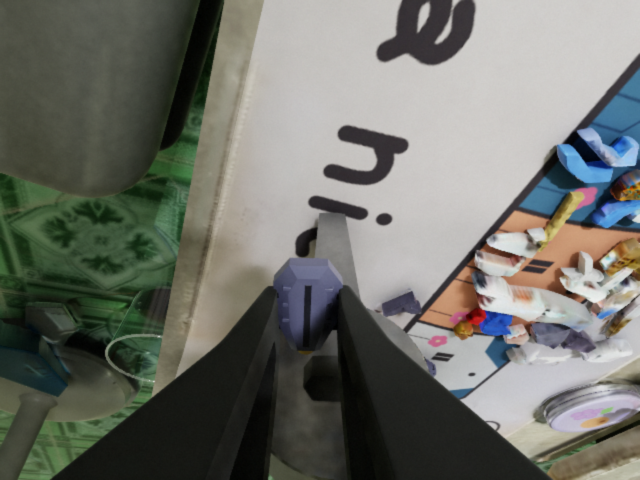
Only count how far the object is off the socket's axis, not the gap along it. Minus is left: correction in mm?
10.8 mm
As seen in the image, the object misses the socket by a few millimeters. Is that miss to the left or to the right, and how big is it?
To the left, 10.8 mm
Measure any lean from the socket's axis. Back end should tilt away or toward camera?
toward
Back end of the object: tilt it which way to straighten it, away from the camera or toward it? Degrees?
Toward the camera, 18°
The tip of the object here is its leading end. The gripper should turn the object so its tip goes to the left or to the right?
So the tip goes to the left.
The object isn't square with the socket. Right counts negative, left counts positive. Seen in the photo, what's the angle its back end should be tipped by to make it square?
-2°
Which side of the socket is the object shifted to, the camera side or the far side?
The camera side, 1.2 mm.
